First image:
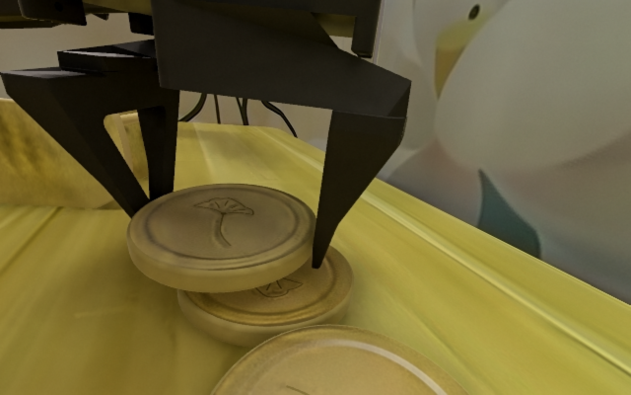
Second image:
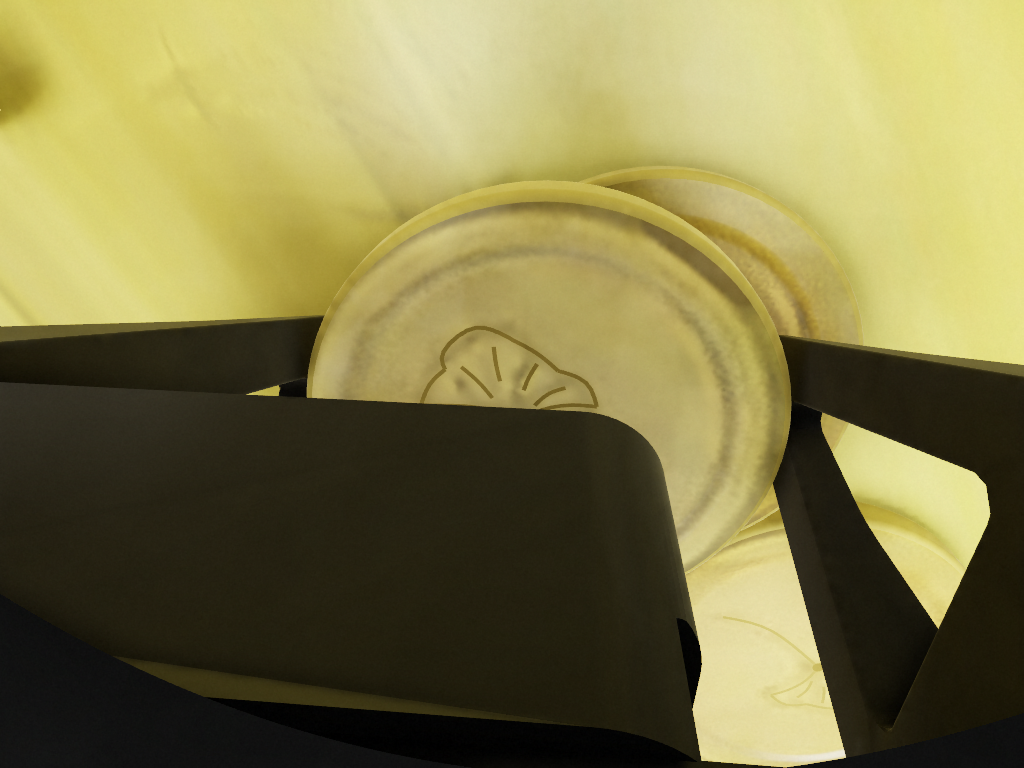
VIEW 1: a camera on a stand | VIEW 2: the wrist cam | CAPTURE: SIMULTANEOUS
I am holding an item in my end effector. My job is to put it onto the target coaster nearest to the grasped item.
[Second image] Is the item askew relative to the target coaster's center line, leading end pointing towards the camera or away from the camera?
towards
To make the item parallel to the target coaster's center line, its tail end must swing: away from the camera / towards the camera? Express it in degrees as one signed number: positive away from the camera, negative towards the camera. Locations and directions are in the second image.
-4.6
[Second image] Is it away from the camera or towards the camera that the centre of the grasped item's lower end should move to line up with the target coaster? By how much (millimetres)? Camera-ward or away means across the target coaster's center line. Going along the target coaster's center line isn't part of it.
3.0 mm away
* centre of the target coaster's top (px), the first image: (270, 264)
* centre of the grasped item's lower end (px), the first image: (230, 233)
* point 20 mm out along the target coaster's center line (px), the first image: (273, 226)
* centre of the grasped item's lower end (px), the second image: (543, 409)
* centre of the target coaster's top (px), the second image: (649, 385)
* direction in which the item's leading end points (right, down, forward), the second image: [0.07, -0.47, 0.88]
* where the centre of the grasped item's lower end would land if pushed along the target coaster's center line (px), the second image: (546, 381)
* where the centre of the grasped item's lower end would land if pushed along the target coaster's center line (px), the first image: (230, 257)
